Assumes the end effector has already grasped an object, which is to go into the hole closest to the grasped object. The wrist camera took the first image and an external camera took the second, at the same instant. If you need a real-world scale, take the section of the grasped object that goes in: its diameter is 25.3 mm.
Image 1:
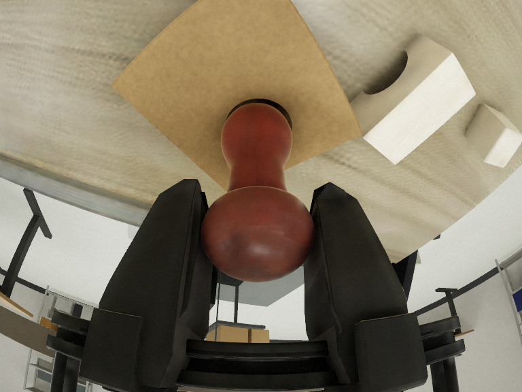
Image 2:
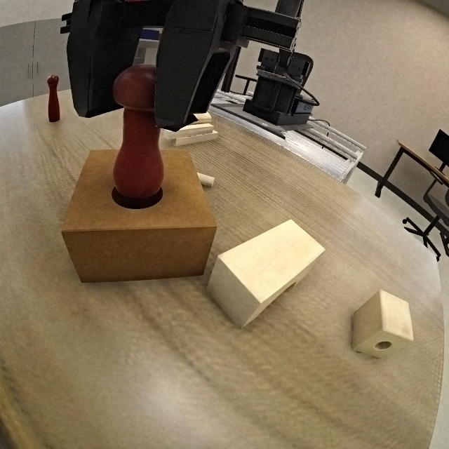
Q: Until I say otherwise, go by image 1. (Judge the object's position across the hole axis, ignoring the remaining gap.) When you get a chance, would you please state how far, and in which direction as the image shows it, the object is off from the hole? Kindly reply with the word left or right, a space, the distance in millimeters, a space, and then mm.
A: left 0.8 mm
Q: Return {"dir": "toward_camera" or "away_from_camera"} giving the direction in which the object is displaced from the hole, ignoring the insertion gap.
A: {"dir": "toward_camera"}
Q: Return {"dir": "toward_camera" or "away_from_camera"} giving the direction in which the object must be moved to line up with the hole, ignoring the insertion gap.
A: {"dir": "away_from_camera"}
